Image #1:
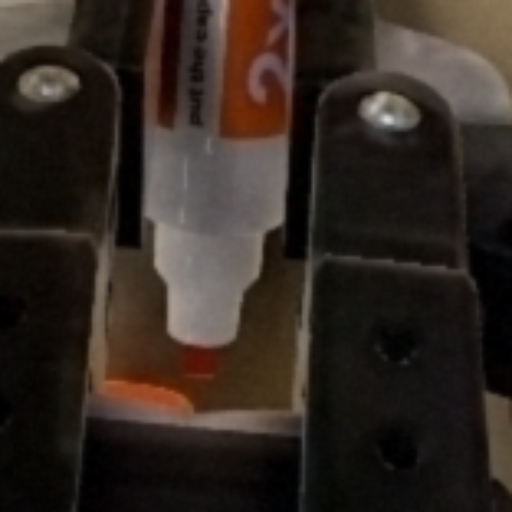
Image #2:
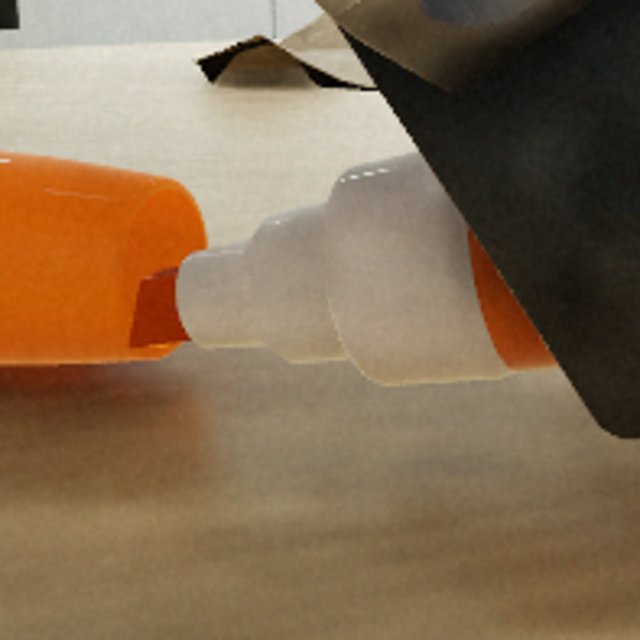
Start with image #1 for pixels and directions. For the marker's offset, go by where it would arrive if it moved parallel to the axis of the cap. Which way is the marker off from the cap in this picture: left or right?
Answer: right
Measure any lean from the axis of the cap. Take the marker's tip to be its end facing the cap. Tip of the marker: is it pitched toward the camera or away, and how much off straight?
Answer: Away, 12°
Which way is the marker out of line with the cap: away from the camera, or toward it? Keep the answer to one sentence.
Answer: It is out of line away from the camera.
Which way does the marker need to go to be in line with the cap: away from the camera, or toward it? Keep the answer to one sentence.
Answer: It needs to go toward the camera.
